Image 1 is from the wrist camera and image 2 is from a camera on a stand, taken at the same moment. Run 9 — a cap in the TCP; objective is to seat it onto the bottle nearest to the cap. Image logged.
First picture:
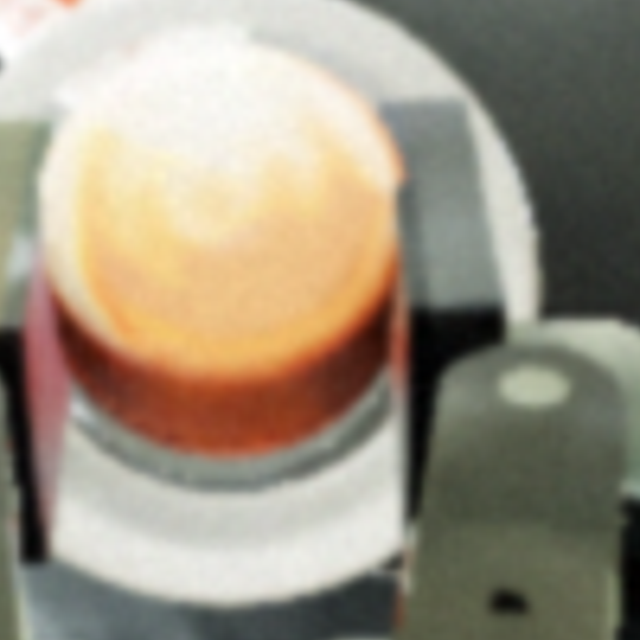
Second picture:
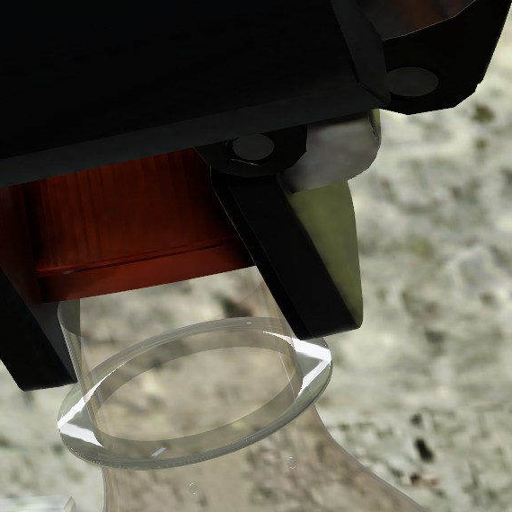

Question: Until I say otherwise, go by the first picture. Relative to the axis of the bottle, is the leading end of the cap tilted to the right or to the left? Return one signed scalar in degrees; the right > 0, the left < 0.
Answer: 0.5
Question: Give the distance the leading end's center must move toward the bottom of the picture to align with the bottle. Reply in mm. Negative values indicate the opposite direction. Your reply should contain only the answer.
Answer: 1
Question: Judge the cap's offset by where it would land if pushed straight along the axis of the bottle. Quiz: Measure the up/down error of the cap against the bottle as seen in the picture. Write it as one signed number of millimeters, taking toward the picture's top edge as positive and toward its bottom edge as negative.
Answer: +1 mm
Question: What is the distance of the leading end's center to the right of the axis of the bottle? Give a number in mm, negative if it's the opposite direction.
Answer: 1
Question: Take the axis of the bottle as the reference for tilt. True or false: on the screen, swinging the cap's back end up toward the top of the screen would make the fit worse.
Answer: True
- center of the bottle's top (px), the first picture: (221, 294)
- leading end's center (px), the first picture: (226, 288)
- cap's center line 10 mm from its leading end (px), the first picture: (223, 239)
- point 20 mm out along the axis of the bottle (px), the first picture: (218, 297)
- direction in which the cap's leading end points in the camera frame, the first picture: [0.13, 0.37, 0.92]
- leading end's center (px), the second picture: (166, 278)
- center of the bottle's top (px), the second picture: (192, 383)
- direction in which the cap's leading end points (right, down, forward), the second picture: [0.18, 0.98, 0.06]
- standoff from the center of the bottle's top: 14 mm
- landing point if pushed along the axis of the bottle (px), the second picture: (197, 380)
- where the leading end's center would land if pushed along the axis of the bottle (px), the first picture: (227, 287)
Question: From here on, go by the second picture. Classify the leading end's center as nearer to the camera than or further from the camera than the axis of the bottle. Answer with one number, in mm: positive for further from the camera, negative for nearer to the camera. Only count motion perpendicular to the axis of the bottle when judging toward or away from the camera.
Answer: 0
